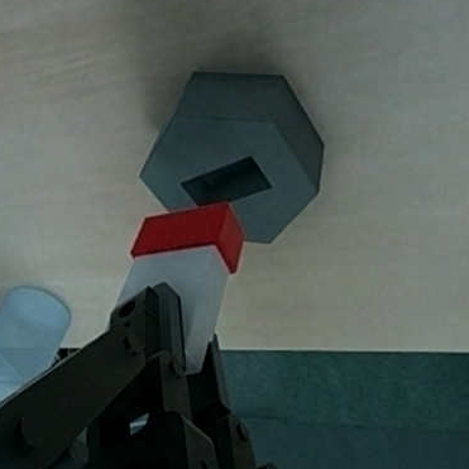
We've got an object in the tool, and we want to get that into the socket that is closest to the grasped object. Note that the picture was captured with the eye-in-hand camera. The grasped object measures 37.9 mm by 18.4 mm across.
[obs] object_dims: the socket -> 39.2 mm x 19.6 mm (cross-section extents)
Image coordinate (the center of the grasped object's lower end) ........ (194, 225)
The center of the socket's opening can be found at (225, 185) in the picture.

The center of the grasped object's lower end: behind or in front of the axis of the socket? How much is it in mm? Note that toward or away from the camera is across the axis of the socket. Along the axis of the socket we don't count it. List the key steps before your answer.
Leading end at (194, 225), socket at (225, 185)
Gap along the axis ≈ 38.3 mm
Pushed straight in, it lands at (213, 166)
Its miss has a component of 14.7 px toward the viewer
Scale that way ≈ 1.67 px/mm
Offset = 14.7 / 1.67 = 8.8 mm
=> 8.8 mm in front
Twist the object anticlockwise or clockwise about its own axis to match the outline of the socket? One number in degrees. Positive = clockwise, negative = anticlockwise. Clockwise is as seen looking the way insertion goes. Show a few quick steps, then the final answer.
Across its leading end, its midline runs from (154, 232) to (237, 218)
Matched to the socket, that would run from (158, 237) to (234, 212)
So it's rolled about 9° clockwise
=> -9
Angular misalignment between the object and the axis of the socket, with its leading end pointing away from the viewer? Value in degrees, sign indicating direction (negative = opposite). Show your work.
Leading end at (194, 225)
30 mm back along its center line: (175, 281)
If it were straight, that would be at (175, 282)
The difference has a component of 0.6 px toward the viewer
At about 1.66 px/mm, that's 0.6 / 1.66 = 0.4 mm
Its rear end leans asin(0.4 / 30) = 1° that way, so its leading end points away from the viewer
=> 1
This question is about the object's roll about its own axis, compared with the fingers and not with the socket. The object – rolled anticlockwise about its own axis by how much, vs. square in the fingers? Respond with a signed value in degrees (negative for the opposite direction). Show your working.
Across its leading end, its midline runs from (154, 232) to (237, 218)
Square in the fingers, that would run from (159, 239) to (232, 210)
So it's rolled about 13° clockwise
=> -13
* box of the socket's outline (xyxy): [179, 155, 273, 211]
